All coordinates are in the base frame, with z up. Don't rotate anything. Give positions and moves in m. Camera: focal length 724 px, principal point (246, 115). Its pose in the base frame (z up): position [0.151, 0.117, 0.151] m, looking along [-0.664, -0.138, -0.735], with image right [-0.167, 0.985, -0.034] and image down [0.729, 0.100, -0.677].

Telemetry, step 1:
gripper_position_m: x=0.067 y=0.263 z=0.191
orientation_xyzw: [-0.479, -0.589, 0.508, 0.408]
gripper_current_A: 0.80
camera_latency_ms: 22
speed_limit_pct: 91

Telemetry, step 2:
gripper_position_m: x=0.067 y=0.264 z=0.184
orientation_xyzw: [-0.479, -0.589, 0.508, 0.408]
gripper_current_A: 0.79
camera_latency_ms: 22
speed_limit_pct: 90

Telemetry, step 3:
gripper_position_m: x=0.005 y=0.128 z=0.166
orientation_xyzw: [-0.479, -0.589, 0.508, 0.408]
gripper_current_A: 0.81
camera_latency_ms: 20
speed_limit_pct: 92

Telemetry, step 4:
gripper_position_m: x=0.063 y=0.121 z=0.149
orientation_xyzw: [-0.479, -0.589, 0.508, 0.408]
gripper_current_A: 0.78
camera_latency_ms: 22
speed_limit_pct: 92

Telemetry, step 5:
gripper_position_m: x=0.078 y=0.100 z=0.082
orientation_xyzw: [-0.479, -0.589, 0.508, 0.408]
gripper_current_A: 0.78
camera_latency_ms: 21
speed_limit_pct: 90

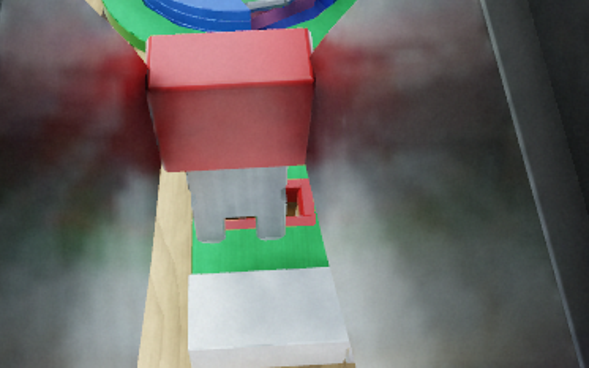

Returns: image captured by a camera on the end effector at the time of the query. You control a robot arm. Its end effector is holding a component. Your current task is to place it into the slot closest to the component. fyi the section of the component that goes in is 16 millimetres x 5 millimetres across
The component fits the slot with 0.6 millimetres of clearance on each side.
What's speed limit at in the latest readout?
90%
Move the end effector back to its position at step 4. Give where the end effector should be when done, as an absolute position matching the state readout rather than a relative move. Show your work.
Now at x=0.078 y=0.100 z=0.082
Move by x=-0.015 y=0.021 z=0.067
x: 0.078 - 0.015 = 0.063
y: 0.100 + 0.021 = 0.121
z: 0.082 + 0.067 = 0.149
=> x=0.063 y=0.121 z=0.149
